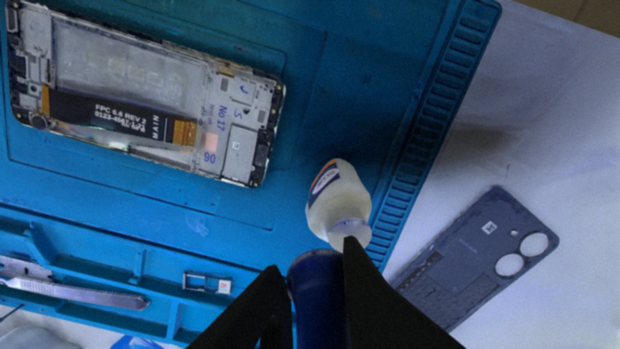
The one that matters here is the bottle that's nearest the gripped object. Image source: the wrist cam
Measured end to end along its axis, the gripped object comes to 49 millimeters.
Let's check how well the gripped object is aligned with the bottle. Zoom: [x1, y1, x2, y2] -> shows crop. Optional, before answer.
[230, 169, 410, 349]
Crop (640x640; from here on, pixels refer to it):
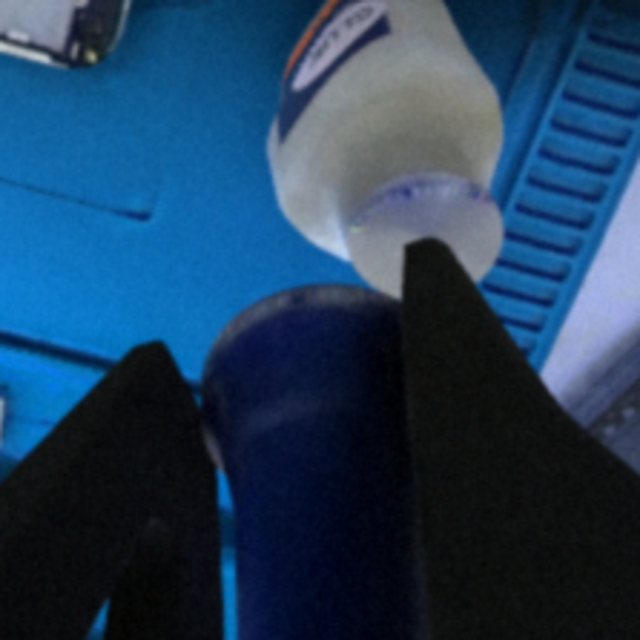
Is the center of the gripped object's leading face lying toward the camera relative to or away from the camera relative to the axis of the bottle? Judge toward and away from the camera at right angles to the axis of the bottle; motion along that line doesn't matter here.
Away
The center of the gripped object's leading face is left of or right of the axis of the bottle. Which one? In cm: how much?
Left, 1.21 cm
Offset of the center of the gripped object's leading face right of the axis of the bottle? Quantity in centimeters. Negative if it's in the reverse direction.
-1.21
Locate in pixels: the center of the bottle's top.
[424, 240]
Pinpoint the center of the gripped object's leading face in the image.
[324, 377]
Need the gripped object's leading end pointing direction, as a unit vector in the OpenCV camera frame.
[0.01, -0.29, 0.96]
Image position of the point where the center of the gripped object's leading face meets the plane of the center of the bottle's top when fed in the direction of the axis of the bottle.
[320, 258]
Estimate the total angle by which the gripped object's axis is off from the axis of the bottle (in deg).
1 degree
